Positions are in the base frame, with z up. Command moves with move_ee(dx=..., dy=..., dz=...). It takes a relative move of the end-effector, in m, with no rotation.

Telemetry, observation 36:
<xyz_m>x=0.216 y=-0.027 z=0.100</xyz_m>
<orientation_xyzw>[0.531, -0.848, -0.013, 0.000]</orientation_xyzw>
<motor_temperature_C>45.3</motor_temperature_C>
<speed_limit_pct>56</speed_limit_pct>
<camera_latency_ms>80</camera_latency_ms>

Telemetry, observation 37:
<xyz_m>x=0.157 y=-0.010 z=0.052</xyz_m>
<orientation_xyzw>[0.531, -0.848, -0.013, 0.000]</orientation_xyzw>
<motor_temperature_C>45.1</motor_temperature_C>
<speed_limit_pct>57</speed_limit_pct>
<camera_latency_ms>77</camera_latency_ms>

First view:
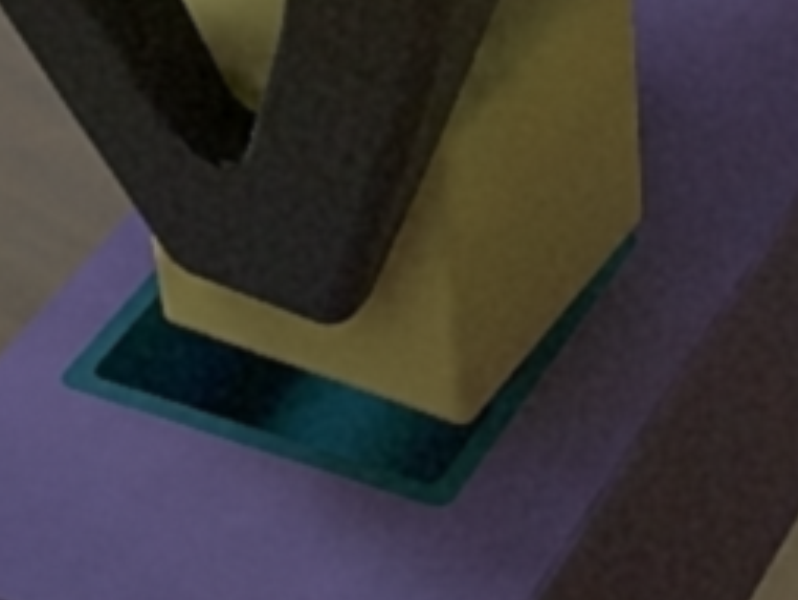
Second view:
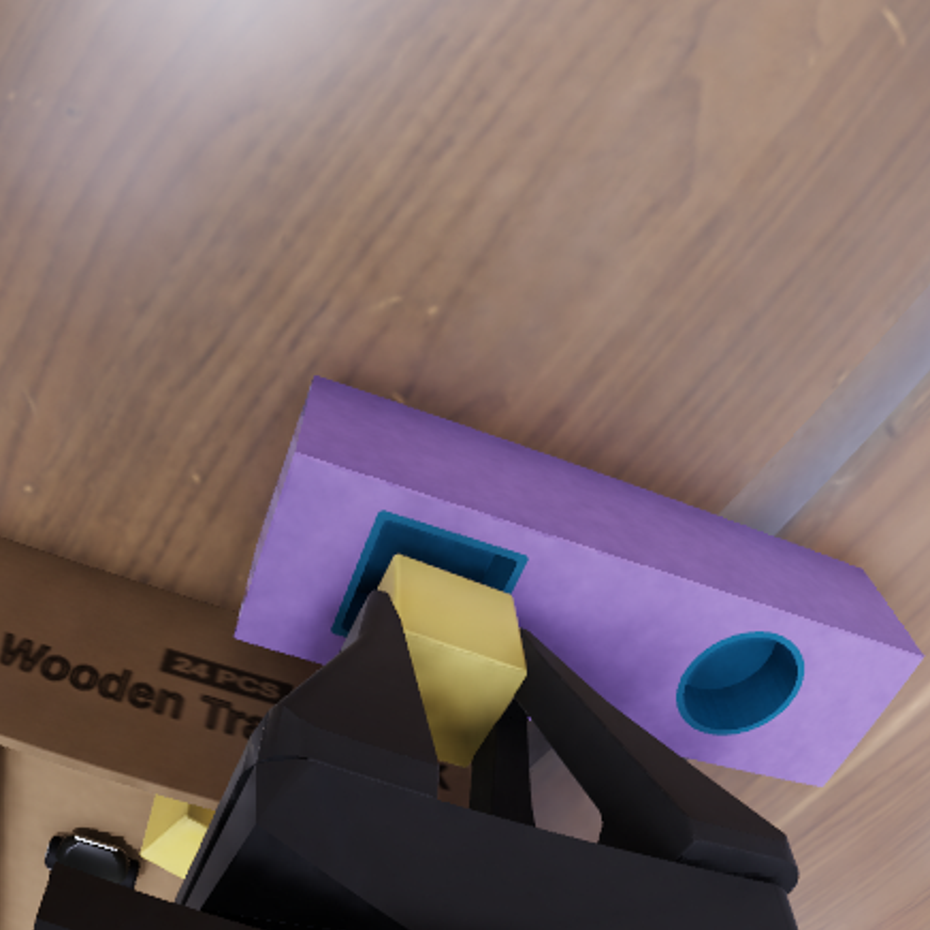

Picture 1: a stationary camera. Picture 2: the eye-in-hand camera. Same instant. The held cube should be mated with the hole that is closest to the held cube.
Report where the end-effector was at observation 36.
x=0.216 y=-0.027 z=0.100
